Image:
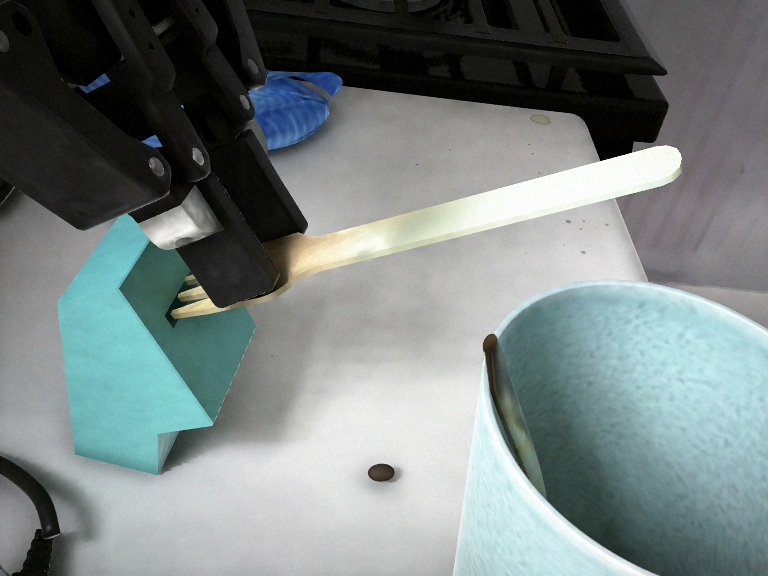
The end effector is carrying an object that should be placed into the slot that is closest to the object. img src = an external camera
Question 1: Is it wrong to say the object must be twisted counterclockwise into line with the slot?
Yes
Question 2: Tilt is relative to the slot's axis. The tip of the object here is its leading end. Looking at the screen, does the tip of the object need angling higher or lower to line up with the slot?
Higher
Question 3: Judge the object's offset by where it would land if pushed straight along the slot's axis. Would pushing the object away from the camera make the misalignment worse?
No
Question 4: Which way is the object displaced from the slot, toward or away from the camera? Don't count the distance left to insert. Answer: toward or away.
toward
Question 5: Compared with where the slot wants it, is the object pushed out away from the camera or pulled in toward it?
Pulled in
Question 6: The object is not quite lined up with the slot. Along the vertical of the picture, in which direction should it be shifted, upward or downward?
Downward
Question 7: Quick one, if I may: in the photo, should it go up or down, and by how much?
Down, 1 mm
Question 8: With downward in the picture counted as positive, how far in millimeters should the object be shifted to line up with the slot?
+1 mm
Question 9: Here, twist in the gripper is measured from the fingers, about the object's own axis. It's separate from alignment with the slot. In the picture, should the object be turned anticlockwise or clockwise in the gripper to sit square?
clockwise
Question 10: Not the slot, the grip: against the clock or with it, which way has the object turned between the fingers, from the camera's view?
against
